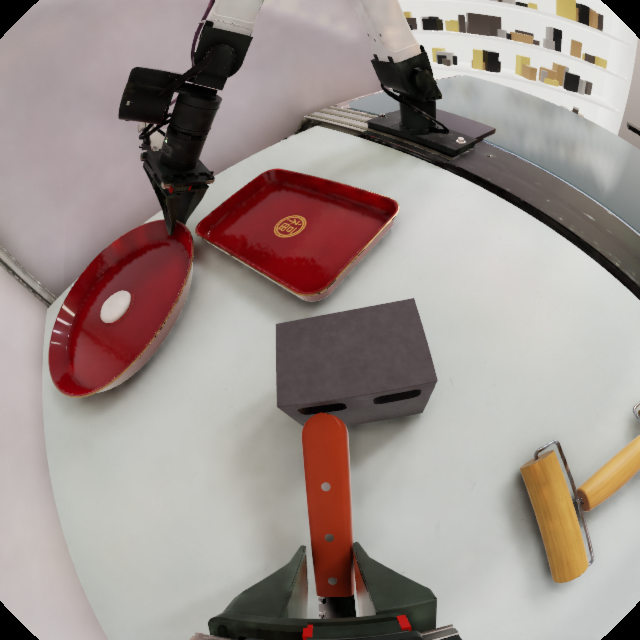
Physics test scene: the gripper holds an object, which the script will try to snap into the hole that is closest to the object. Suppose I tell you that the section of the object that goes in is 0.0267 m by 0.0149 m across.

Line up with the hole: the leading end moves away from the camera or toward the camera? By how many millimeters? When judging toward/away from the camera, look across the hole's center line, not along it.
Hard to tell from this view: somewhere between 2.0 mm toward and 9.0 mm away. A closer look or another angle would help.

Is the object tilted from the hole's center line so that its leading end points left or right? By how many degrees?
Right, 1°

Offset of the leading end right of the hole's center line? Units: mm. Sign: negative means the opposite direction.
0.4

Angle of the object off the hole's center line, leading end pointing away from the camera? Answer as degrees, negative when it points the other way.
-6

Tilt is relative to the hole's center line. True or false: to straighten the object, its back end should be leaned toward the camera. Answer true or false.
true

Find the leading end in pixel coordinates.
(323, 414)

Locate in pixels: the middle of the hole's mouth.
(322, 409)

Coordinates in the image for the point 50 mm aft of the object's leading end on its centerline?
(329, 497)

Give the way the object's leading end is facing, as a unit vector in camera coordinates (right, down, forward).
[-0.06, -0.89, 0.45]

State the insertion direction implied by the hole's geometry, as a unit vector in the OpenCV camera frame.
[-0.08, -0.84, 0.54]

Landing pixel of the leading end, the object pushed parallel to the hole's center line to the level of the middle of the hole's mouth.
(323, 408)
